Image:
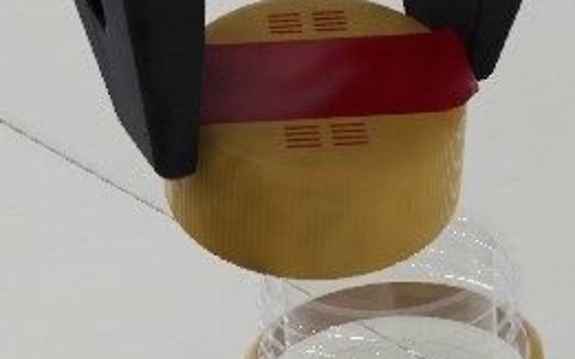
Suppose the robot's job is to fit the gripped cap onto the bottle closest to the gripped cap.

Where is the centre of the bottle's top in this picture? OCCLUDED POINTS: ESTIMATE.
(385, 253)
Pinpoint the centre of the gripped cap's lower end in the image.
(311, 179)
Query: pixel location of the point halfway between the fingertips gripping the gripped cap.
(306, 105)
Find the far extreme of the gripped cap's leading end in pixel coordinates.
(308, 86)
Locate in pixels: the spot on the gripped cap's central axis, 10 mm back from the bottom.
(315, 101)
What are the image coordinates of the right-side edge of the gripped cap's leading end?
(460, 177)
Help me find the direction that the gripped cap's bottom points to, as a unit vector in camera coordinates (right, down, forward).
[0.05, 0.67, 0.74]
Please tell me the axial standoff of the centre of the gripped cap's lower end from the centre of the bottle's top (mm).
8.1
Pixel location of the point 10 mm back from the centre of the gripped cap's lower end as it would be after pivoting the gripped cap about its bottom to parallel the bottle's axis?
(303, 89)
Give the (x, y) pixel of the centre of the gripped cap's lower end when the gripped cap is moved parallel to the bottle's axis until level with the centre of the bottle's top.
(317, 249)
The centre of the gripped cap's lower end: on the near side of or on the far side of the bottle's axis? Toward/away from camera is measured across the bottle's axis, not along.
Far side
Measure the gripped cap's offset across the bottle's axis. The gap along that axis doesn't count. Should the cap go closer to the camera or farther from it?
Closer
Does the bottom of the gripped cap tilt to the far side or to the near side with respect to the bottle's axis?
Far side
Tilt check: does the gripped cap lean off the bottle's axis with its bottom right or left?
Left
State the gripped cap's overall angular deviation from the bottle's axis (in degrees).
14
